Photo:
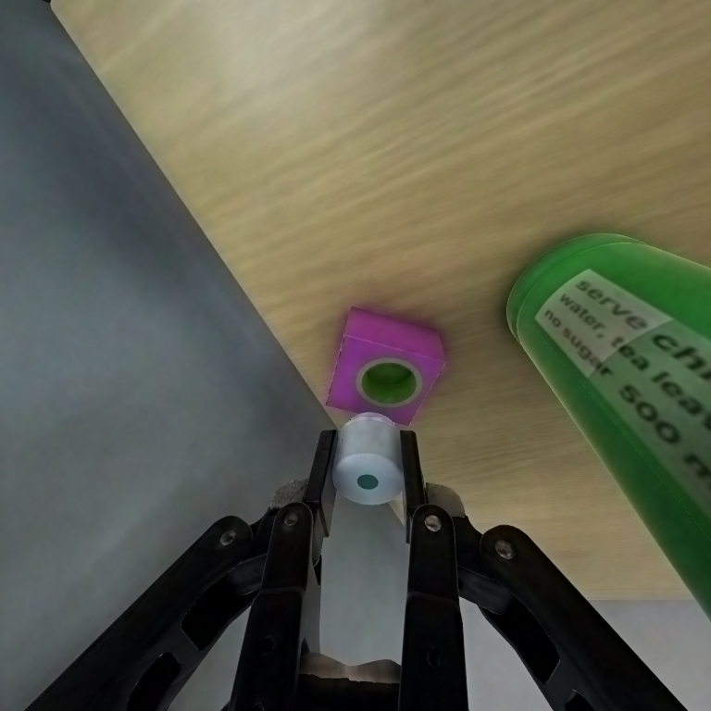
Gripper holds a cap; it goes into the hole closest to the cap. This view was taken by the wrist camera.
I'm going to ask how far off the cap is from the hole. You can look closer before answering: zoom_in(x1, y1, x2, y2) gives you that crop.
zoom_in(250, 310, 480, 540)
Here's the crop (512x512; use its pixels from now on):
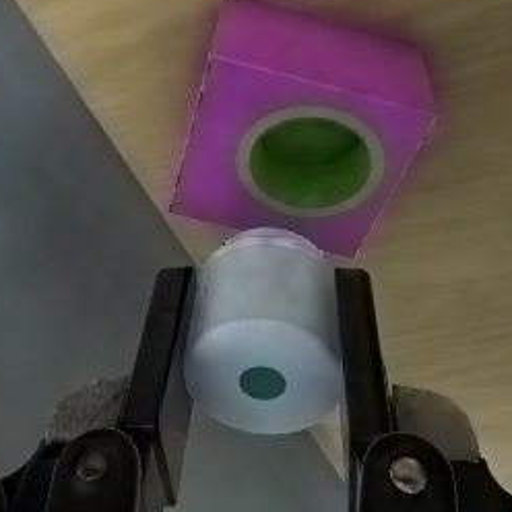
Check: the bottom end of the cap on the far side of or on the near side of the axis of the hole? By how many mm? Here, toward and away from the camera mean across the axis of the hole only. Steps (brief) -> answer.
Leading end at (270, 273), hole at (309, 165)
Gap along the axis ≈ 32.4 mm
Pushed straight in, it lands at (276, 173)
Its miss has a component of 9.9 px to the far side
Scale that way ≈ 2.85 px/mm
Offset = 9.9 / 2.85 = 3.5 mm
Answer: Far side, 3.5 mm
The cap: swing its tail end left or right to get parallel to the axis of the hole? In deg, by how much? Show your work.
Leading end at (270, 273)
20 mm back along its center line: (265, 345)
If it were straight, that would be at (264, 356)
The difference has a component of 0.2 px right
At about 5.15 px/mm, that's 0.2 / 5.15 = 0.0 mm
Its tail end leans asin(0.0 / 20) = 0° that way
Answer: 0°
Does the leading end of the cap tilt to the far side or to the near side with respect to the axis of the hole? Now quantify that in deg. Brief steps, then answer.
Leading end at (270, 273)
20 mm back along its center line: (265, 345)
If it were straight, that would be at (264, 356)
The difference has a component of 9.8 px to the near side
At about 2.95 px/mm, that's 9.8 / 2.95 = 3.3 mm
Its tail end leans asin(3.3 / 20) = 9° that way, so its leading end points to the far side
Answer: Far side, 9°
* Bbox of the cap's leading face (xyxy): [213, 226, 328, 316]
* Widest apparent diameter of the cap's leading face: 116 px
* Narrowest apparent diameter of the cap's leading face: 88 px
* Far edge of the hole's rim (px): (307, 208)
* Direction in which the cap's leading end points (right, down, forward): [0.10, -0.45, 0.89]
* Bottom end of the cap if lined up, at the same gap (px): (309, 265)
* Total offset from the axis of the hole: 9.1 mm
